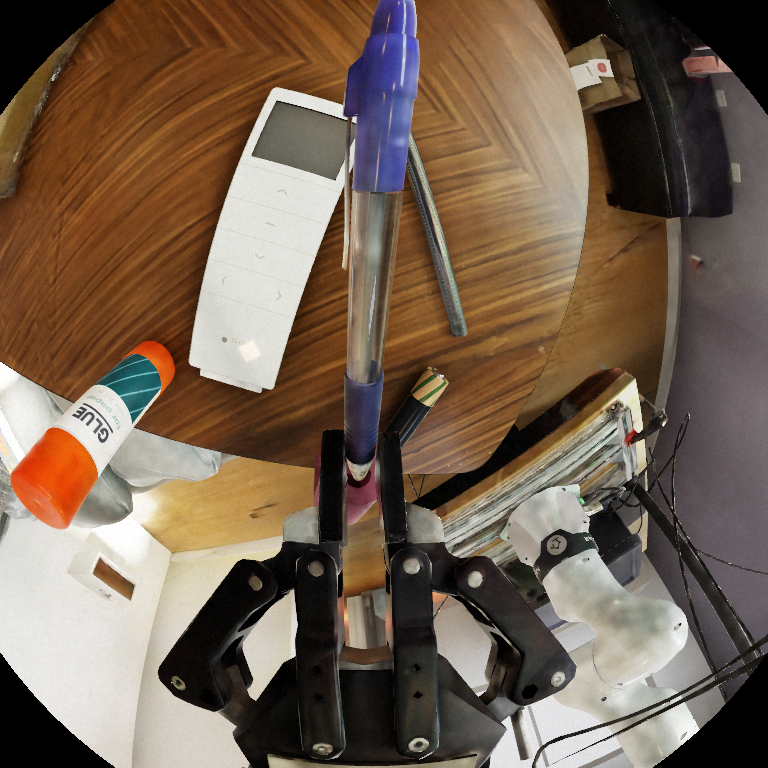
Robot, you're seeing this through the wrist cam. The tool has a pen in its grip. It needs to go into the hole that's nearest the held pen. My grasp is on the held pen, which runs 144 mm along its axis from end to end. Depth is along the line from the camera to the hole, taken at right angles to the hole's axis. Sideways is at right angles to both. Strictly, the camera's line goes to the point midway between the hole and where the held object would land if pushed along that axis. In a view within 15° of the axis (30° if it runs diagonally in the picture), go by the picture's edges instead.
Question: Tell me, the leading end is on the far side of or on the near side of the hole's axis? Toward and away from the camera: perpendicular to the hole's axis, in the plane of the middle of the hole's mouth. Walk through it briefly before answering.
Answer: Leading end at (359, 477), hole at (356, 473)
Gap along the axis ≈ 4.0 mm
Pushed straight in, it lands at (356, 480)
Its miss has a component of 6.4 px to the near side
Scale that way ≈ 2.14 px/mm
Offset = 6.4 / 2.14 = 3.0 mm
=> Near side

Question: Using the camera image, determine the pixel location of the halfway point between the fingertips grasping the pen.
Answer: (360, 443)

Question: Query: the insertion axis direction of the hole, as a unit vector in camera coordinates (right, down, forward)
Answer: [-0.30, 0.61, 0.73]

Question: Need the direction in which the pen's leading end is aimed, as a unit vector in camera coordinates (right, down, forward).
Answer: [-0.08, 0.71, 0.70]

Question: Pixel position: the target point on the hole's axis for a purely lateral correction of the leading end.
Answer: (359, 469)
